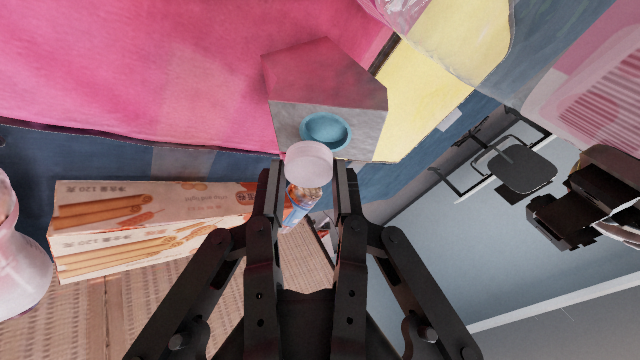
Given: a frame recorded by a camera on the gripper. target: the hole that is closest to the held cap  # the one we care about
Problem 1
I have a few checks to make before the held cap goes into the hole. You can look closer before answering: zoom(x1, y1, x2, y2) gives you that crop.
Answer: zoom(260, 90, 370, 200)
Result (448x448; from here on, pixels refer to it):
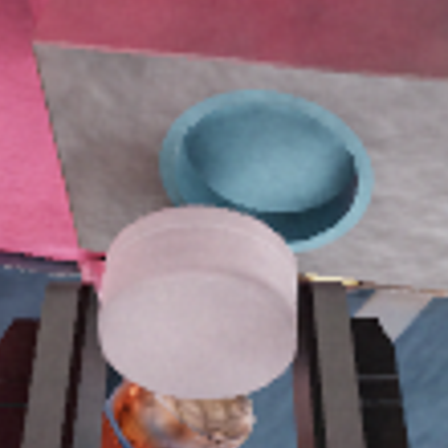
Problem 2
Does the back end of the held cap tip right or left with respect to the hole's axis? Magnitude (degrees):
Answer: right, 7°
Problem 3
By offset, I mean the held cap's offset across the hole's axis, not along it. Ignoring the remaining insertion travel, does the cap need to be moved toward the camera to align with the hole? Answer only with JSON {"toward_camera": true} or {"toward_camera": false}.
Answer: {"toward_camera": true}
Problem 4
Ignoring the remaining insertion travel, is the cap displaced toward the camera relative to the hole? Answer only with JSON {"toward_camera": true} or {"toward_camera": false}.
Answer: {"toward_camera": false}
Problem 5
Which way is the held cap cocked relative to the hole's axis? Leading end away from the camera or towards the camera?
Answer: away
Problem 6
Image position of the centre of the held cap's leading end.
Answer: (201, 277)
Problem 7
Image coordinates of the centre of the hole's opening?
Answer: (264, 180)
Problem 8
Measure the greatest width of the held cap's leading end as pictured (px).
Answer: 192 px
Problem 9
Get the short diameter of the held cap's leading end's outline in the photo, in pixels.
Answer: 131 px
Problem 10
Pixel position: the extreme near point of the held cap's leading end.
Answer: (213, 206)
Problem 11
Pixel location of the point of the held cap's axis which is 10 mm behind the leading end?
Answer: (199, 322)
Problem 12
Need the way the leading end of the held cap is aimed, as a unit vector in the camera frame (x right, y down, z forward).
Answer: [0.01, -0.80, 0.60]
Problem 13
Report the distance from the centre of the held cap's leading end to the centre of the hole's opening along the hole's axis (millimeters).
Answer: 23.3 mm
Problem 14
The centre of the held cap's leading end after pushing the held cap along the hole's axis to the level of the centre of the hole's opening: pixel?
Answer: (223, 182)
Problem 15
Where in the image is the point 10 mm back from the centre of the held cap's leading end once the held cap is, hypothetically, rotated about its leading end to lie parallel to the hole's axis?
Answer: (191, 323)
